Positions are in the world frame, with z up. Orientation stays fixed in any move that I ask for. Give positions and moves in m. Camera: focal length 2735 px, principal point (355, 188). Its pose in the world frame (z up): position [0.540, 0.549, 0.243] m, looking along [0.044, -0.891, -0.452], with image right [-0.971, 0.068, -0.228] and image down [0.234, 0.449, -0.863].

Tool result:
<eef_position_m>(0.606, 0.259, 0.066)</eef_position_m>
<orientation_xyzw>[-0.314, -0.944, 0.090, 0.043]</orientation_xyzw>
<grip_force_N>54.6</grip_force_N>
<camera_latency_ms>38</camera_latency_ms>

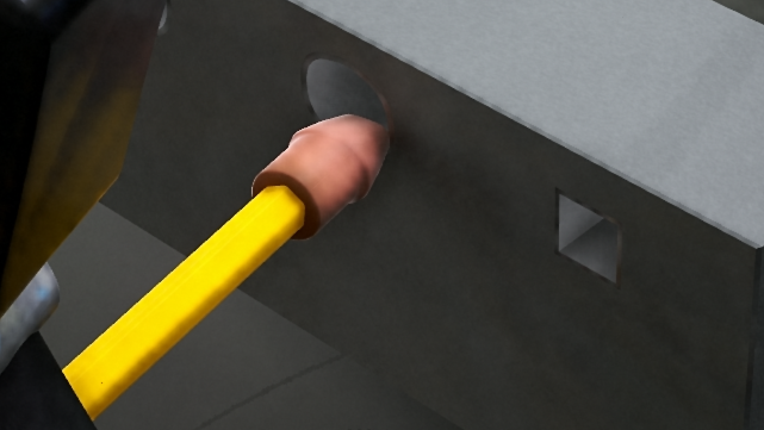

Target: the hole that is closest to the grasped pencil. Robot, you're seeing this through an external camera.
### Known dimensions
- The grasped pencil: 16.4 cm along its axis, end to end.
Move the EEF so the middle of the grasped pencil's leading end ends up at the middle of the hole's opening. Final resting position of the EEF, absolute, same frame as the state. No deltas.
(0.608, 0.252, 0.068)
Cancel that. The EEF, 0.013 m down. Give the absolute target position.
(0.606, 0.259, 0.053)
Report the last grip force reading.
54.6 N
